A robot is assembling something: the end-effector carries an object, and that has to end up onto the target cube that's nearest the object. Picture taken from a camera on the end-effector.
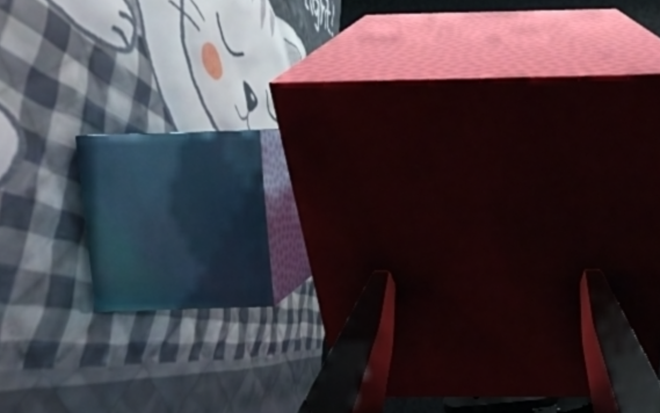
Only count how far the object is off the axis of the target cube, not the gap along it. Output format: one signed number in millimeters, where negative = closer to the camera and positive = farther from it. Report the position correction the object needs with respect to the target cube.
15.6

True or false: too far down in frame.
False
